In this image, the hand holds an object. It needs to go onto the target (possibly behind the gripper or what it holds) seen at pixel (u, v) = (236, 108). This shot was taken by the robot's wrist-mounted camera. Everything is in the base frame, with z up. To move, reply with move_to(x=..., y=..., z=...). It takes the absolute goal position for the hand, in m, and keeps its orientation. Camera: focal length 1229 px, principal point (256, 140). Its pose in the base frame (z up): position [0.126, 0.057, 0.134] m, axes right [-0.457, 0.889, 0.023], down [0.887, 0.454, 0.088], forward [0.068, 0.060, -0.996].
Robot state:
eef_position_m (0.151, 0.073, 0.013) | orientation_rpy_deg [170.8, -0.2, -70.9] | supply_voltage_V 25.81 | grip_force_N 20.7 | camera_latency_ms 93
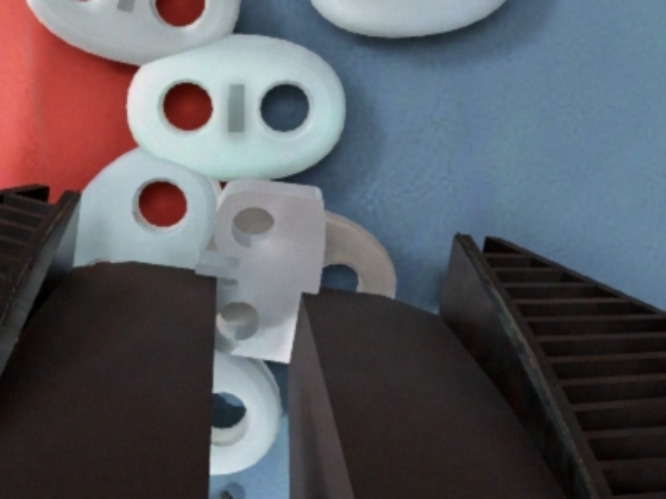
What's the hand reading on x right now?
0.151
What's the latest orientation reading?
[170.8, -0.2, -70.9]
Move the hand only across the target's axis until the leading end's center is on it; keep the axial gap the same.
move_to(x=0.138, y=0.064, z=0.013)
